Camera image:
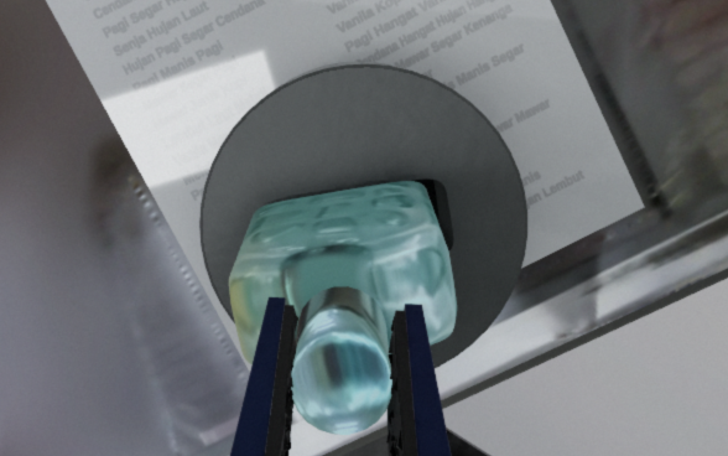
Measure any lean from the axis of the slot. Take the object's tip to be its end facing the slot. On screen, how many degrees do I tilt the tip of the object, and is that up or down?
5°, down

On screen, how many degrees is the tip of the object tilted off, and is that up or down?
5°, up

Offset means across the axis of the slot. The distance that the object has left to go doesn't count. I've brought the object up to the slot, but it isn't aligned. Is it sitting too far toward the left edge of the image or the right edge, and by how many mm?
The left edge, 6.6 mm

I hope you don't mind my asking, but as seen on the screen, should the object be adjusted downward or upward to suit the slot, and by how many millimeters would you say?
Downward, 0.9 mm

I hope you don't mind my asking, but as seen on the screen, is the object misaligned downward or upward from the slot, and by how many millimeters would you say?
Upward, 0.9 mm
